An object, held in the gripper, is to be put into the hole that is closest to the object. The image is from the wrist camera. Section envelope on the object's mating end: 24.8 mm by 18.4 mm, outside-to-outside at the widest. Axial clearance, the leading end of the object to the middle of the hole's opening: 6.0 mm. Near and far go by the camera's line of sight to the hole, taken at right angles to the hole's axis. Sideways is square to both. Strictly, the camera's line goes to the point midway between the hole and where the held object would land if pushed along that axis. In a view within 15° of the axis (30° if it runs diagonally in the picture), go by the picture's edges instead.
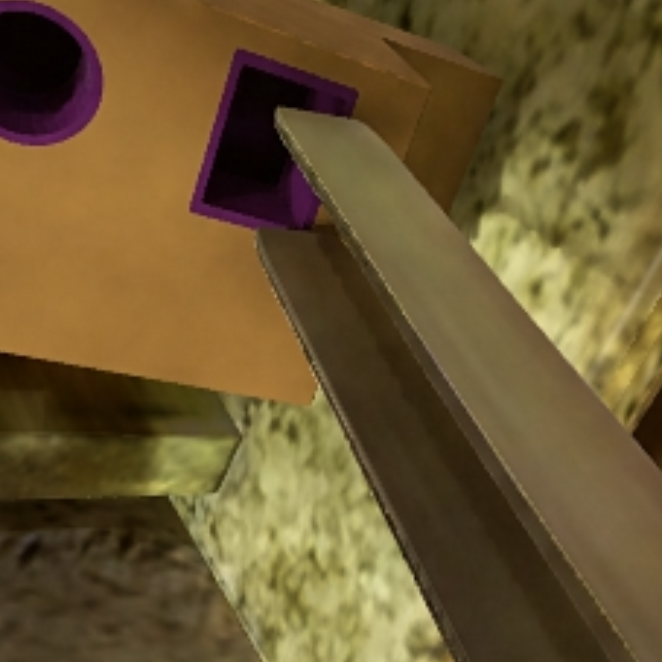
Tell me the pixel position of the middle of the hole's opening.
(273, 151)
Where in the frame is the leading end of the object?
(307, 180)
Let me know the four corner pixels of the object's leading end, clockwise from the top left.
(273, 104), (363, 120), (337, 248), (252, 238)
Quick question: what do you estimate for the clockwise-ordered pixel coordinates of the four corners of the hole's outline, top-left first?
(242, 63), (347, 100), (301, 230), (200, 202)
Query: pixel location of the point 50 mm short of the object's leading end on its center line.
(386, 304)
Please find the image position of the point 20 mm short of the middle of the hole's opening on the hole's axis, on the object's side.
(298, 193)
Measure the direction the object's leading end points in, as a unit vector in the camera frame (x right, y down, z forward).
[-0.37, -0.58, 0.73]
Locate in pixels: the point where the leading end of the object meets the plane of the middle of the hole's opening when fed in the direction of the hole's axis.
(299, 168)
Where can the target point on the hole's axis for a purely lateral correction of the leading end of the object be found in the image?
(280, 163)
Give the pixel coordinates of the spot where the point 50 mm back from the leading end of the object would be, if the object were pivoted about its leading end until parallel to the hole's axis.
(385, 305)
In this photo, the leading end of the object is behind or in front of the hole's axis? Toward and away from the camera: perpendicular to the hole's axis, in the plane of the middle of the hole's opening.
behind
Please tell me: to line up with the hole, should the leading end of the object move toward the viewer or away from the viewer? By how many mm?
toward, 5.2 mm
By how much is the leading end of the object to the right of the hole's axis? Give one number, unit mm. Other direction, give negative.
2.5
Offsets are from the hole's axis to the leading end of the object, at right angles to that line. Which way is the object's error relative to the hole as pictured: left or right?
Right
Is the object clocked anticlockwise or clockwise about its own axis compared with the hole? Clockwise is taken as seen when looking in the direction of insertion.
anticlockwise
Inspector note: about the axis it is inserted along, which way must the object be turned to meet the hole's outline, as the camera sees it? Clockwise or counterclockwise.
clockwise
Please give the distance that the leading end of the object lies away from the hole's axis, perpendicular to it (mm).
5.8 mm
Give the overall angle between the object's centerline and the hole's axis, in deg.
0°
